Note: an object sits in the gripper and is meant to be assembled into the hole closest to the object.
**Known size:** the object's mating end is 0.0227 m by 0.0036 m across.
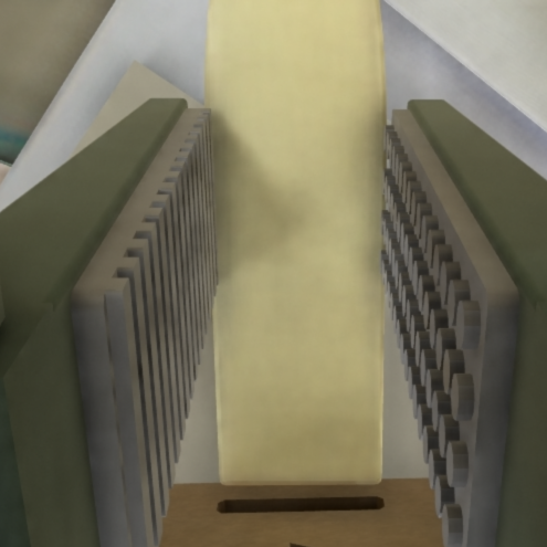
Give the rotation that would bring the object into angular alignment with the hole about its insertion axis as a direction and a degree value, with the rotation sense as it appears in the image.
clockwise 1.9 deg

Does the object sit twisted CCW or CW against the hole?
It sits twisted 1.9° CCW.

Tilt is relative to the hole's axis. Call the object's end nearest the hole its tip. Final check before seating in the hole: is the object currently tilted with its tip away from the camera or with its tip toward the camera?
It is tilted with its tip 3.1° toward the camera.

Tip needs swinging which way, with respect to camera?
Away from the camera.

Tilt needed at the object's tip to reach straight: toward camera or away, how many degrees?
Away, 3.1°

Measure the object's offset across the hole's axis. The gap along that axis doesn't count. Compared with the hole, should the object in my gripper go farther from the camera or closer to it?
It should go farther from the camera.

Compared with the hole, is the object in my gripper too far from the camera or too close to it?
It's too close to the camera.
